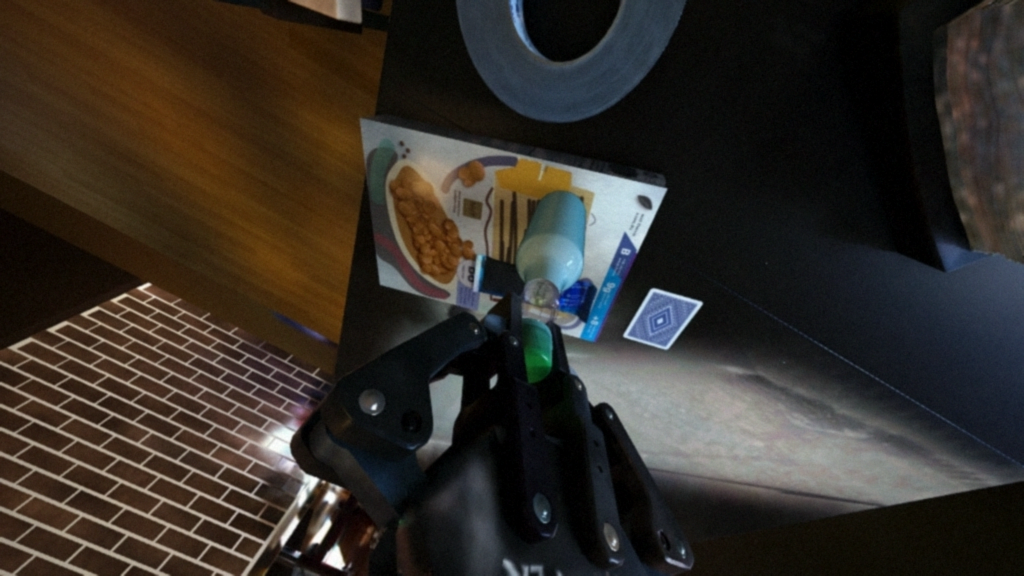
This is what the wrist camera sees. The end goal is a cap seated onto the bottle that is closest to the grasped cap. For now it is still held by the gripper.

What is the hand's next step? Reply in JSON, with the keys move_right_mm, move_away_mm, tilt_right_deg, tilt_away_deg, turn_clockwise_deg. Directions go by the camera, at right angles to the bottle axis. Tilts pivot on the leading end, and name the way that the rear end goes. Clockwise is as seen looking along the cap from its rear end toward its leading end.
{"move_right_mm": 2.3, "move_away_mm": -0.1, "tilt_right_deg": -9, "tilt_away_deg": 1, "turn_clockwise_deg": 0}
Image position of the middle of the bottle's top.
[532, 328]
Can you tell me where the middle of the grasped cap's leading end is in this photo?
[526, 336]
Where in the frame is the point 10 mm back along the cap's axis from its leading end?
[525, 350]
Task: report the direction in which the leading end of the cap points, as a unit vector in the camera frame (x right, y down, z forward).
[0.08, -0.59, 0.80]
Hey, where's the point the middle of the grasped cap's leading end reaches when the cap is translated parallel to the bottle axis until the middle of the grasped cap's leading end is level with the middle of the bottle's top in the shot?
[528, 327]
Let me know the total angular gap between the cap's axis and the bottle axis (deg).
9
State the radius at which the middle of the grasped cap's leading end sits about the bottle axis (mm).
2.3
